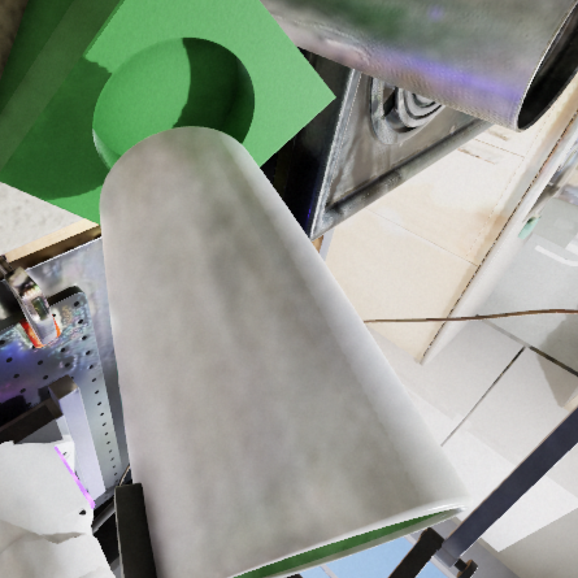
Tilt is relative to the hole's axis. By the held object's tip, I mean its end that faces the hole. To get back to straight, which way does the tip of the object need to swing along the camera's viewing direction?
Toward the camera

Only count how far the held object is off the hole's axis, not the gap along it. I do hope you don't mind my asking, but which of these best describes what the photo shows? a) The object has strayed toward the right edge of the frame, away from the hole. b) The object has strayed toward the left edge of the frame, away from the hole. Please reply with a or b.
b

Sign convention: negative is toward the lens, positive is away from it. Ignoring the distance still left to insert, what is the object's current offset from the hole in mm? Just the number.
7

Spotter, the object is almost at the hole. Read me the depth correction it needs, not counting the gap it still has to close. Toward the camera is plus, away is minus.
+7 mm
